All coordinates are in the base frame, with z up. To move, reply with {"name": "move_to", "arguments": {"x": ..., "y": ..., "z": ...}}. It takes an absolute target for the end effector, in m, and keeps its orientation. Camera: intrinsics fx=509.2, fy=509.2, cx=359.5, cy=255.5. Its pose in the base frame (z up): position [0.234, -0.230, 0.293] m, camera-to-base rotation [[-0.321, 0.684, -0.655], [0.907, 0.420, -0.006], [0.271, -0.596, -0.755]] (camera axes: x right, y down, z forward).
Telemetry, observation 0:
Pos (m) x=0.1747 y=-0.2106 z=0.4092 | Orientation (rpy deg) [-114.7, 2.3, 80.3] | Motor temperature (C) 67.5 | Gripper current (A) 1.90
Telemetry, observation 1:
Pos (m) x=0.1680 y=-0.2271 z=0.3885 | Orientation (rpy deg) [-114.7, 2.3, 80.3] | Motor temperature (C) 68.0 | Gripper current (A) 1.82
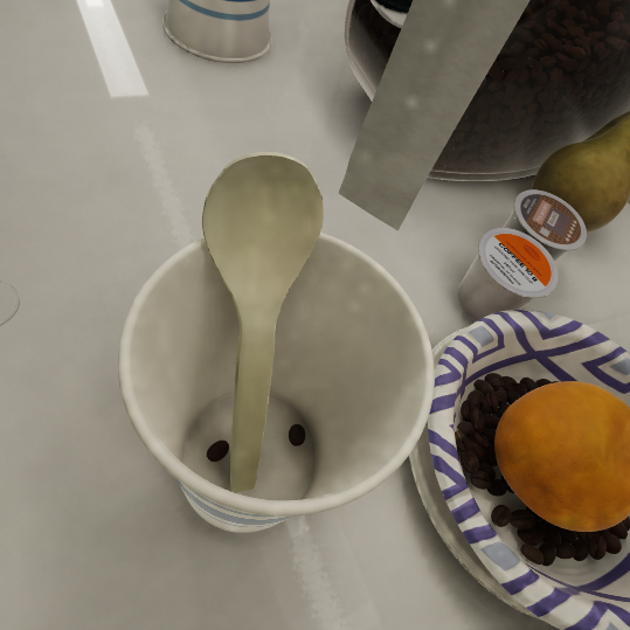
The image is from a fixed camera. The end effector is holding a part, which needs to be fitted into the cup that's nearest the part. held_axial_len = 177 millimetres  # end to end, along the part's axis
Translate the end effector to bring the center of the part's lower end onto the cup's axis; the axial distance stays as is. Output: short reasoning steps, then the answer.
Now at x=0.1680 y=-0.2271 z=0.3885
Move by x=-0.0058 y=-0.0059 z=0.0000
x: 0.1680 - 0.0058 = 0.1622
y: -0.2271 - 0.0059 = -0.2330
z: 0.3885 + 0.0000 = 0.3885
Answer: {"name": "move_to", "arguments": {"x": 0.1622, "y": -0.2330, "z": 0.3885}}
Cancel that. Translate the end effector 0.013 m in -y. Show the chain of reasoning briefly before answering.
Now at x=0.1680 y=-0.2271 z=0.3885
Move by x=0.0000 y=-0.0130 z=0.0000
x: 0.1680 + 0.0000 = 0.1680
y: -0.2271 - 0.0130 = -0.2401
z: 0.3885 + 0.0000 = 0.3885
Answer: {"name": "move_to", "arguments": {"x": 0.1680, "y": -0.2401, "z": 0.3885}}
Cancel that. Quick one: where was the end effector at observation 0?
x=0.1747 y=-0.2106 z=0.4092
